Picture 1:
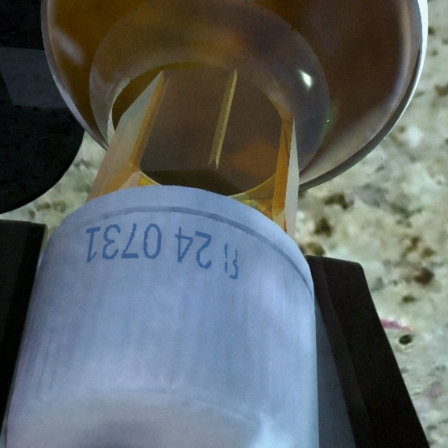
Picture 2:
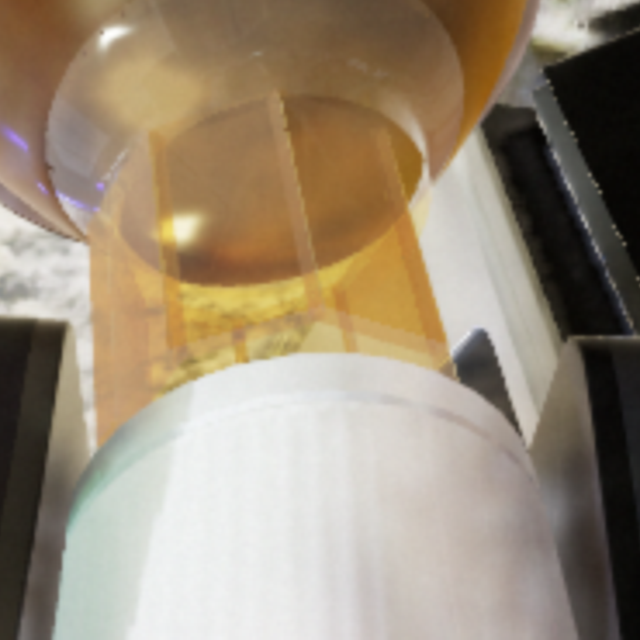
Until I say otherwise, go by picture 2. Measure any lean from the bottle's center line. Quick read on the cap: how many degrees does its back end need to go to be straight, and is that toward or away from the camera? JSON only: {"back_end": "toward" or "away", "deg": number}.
{"back_end": "away", "deg": 7}
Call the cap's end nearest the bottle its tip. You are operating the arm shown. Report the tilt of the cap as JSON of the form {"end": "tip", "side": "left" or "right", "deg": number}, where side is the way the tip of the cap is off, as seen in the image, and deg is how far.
{"end": "tip", "side": "right", "deg": 4}
